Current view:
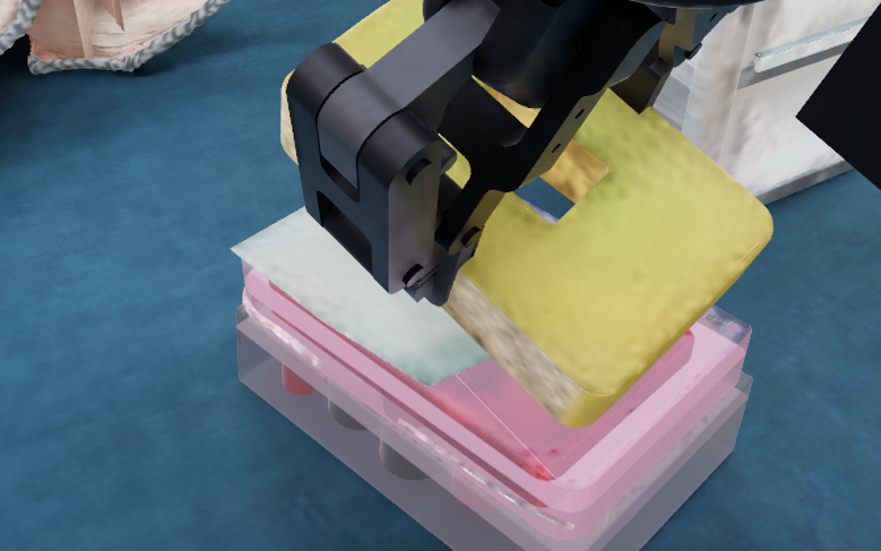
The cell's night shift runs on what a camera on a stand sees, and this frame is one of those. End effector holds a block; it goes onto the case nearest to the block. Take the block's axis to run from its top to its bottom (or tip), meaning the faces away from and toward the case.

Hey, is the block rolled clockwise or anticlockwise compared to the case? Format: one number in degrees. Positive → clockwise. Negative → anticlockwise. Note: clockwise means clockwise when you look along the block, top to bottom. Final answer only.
0.5

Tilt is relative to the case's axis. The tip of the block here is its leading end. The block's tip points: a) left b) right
a

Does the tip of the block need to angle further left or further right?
Further right

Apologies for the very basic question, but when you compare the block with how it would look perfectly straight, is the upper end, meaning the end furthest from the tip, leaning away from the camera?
No

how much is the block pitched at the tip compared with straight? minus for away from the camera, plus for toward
-22.4°
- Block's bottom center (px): [510, 203]
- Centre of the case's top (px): [482, 287]
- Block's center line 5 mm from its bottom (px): [513, 194]
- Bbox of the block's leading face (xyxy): [265, 4, 750, 443]
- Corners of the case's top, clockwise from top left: [221, 250], [416, 136], [756, 325], [575, 500]
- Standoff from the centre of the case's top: 29.3 mm
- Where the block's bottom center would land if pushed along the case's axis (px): [503, 287]
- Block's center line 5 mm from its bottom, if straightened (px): [511, 188]
